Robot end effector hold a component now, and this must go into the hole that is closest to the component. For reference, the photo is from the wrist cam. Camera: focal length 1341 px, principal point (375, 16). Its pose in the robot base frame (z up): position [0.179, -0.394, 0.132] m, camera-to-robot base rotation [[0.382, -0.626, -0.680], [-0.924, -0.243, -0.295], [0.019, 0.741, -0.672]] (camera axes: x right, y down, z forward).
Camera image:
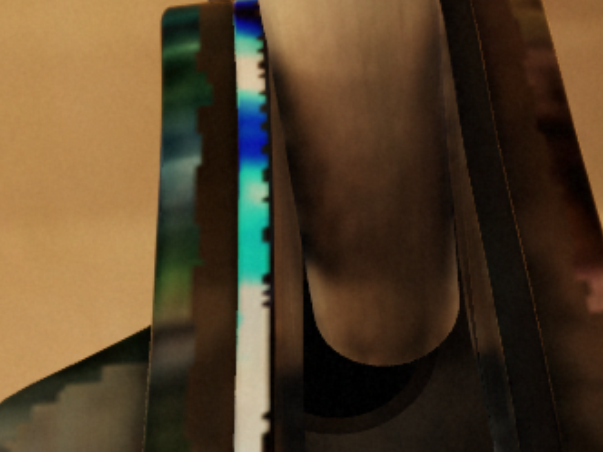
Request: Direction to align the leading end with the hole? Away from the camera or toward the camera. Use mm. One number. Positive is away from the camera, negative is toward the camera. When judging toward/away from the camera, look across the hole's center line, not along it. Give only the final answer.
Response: -1.5
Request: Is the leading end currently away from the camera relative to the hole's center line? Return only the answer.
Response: yes
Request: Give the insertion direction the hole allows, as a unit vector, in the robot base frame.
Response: [-0.89, -0.45, 0.00]
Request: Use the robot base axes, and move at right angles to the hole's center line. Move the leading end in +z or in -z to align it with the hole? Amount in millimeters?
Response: +z, 2.0 mm
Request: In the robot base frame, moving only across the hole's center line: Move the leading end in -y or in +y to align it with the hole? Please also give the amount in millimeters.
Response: +y, 3.4 mm
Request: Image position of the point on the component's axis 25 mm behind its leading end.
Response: (358, 75)
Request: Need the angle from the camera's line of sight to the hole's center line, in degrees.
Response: 29°
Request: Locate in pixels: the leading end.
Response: (387, 310)
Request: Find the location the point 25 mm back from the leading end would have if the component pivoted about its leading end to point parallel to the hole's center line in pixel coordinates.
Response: (361, 119)
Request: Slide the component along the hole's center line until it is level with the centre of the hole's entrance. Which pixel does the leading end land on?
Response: (387, 316)
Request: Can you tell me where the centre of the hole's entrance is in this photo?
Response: (341, 341)
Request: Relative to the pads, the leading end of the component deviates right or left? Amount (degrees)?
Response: 0°
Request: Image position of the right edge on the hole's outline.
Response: (421, 327)
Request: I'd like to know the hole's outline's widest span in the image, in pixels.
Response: 163 px
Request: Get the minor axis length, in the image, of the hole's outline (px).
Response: 146 px
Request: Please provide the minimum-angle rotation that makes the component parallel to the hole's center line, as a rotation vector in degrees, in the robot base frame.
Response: [4, -8, -1]
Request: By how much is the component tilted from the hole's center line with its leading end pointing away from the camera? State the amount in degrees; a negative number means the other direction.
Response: -9
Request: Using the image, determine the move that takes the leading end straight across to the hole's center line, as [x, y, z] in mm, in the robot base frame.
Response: [-1.7, 3.4, 2.0]
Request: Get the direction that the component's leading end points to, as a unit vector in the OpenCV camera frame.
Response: [0.08, 0.78, 0.62]
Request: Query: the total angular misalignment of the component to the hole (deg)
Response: 9°
